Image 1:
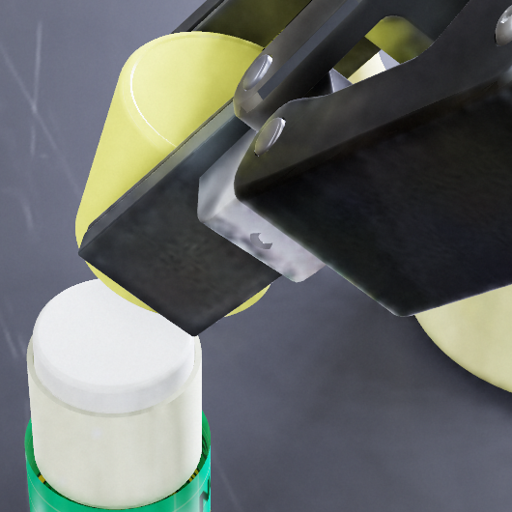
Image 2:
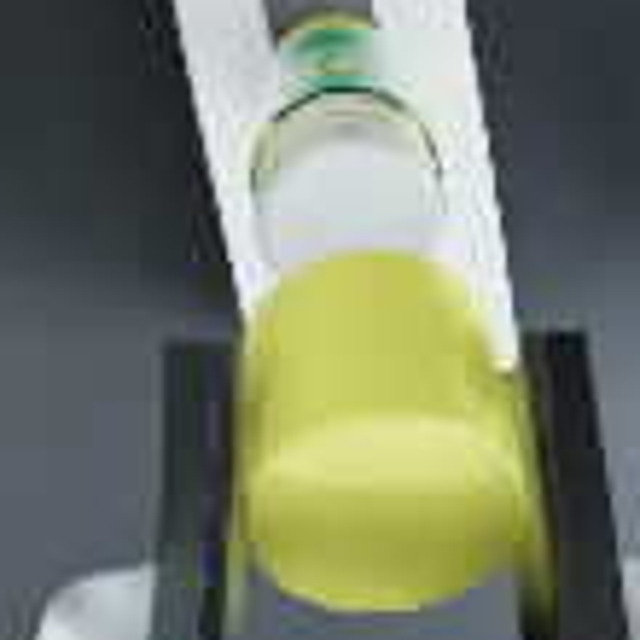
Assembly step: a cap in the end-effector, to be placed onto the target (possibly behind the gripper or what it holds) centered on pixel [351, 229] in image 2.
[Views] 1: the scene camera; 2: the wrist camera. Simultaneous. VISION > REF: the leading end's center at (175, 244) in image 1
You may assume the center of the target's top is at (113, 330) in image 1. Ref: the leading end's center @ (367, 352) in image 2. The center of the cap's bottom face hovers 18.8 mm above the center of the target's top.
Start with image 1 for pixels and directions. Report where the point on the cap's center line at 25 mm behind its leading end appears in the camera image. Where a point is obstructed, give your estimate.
(217, 120)
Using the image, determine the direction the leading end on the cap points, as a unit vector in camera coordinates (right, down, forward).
[-0.22, 0.69, 0.68]
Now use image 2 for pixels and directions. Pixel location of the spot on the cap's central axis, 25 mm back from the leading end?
(382, 497)
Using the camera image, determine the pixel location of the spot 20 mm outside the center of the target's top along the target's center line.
(356, 280)
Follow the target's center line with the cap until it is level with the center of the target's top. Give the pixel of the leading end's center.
(361, 296)
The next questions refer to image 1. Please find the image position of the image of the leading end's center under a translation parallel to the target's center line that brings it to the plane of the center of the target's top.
(177, 333)
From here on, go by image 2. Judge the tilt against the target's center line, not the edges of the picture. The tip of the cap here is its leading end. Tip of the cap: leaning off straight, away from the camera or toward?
Toward
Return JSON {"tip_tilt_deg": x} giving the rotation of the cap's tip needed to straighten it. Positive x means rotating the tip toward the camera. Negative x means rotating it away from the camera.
{"tip_tilt_deg": -14}
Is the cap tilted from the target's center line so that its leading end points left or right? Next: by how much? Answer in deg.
0°
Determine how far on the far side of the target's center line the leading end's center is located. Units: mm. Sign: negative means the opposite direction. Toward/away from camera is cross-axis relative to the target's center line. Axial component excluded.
9.8
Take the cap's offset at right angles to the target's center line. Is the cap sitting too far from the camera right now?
Yes
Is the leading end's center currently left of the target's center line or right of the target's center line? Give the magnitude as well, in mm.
Right, 0.3 mm
